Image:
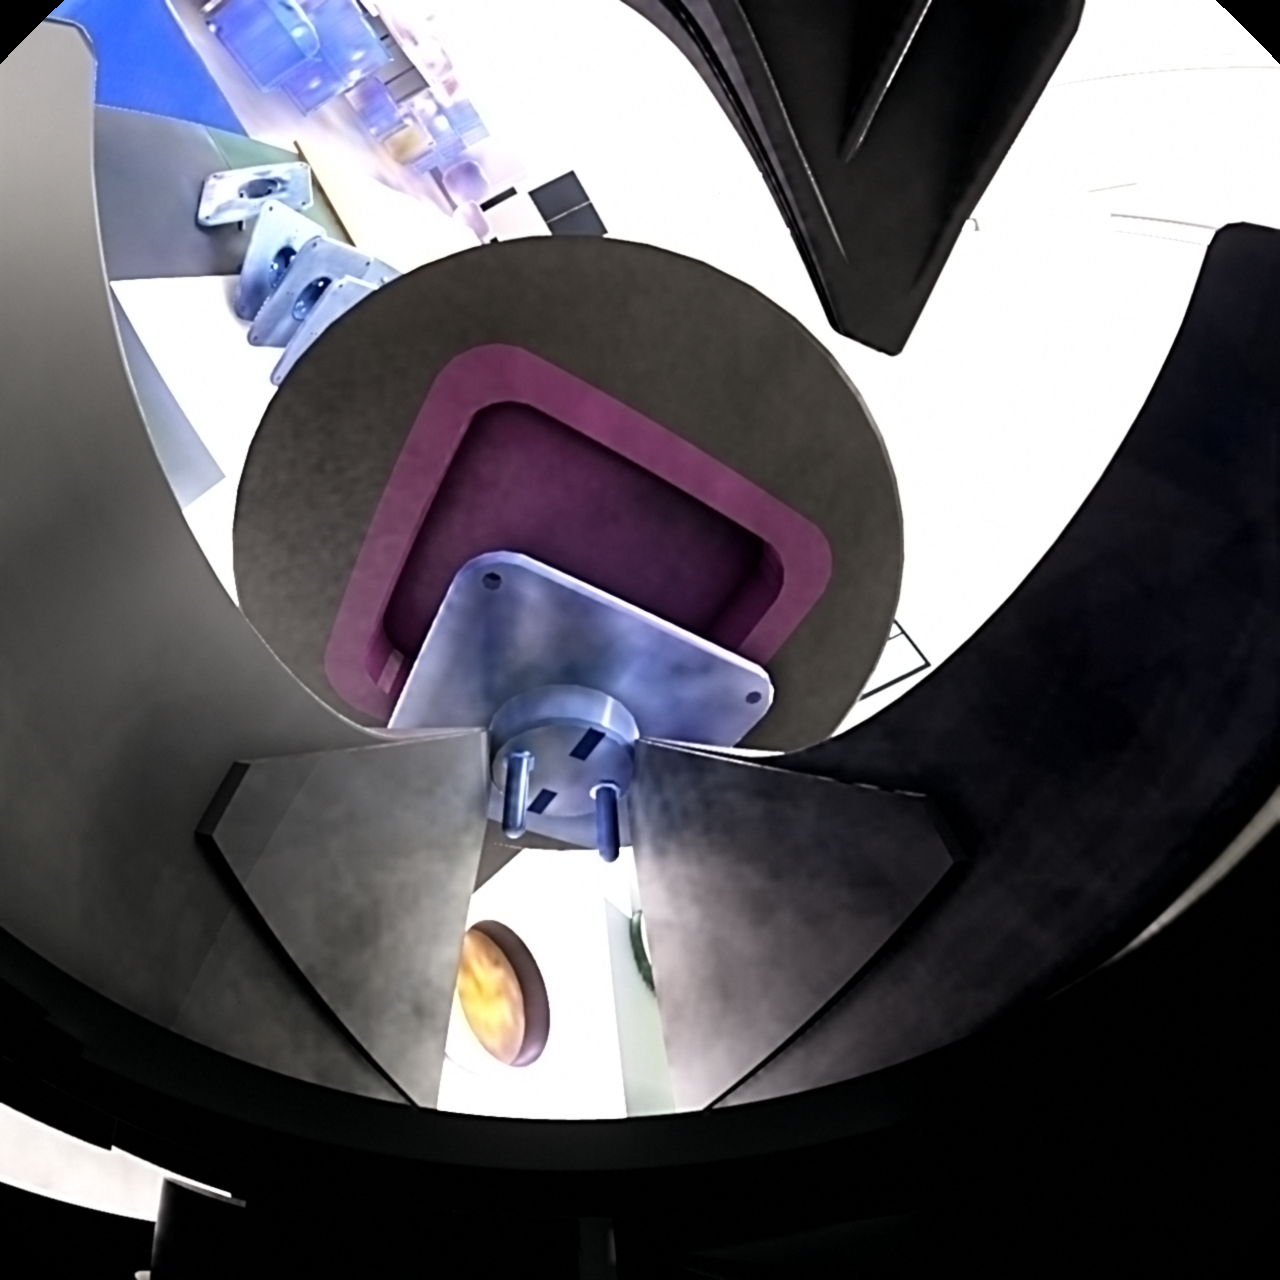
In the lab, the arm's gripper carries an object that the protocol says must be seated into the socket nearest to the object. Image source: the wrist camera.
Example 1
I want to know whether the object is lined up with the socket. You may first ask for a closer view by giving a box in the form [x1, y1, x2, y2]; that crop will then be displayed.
[240, 220, 1000, 980]
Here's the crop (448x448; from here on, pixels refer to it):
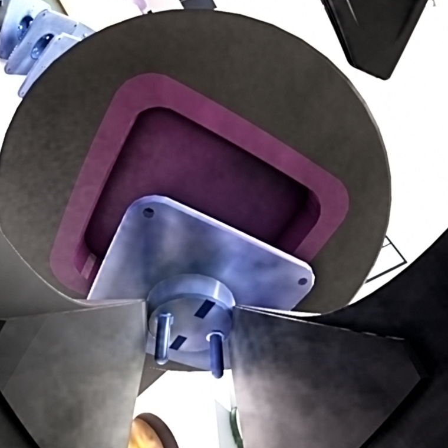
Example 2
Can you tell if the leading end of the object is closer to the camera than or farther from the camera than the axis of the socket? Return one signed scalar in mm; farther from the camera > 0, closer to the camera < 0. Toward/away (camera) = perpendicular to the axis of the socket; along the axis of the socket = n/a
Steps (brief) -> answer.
Leading end at (190, 300), socket at (191, 237)
Gap along the axis ≈ 7.7 mm
Pushed straight in, it lands at (191, 286)
Its miss has a component of 48.9 px farther from the camera
Scale that way ≈ 2.4 px/mm
Offset = 48.9 / 2.4 = 20.4 mm
Answer: 20.4
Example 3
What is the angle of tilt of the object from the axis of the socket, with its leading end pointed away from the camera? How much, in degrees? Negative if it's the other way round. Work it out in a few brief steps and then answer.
If it were straight, the object would be seen about 40° from end-on
It's seen about 46° from end-on
Its back end leans 46 - 40 = 6° farther from the camera, so its leading end points closer to the camera
Answer: -6
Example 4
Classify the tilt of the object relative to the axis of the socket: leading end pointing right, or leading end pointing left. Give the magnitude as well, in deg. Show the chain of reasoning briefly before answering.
Leading end at (190, 300)
20 mm back along its center line: (190, 346)
If it were straight, that would be at (190, 342)
The difference has a component of 0.4 px right
At about 3.31 px/mm, that's 0.4 / 3.31 = 0.1 mm
Its back end leans asin(0.1 / 20) = 0° that way
Answer: 0 deg
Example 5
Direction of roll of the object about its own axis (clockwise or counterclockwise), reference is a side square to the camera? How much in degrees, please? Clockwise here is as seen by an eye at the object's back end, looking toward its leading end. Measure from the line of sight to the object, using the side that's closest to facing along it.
Clockwise, 26 deg
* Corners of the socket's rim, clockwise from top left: (144, 95), (331, 203), (226, 335), (66, 270)
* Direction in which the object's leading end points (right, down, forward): [-0.08, -0.60, 0.79]
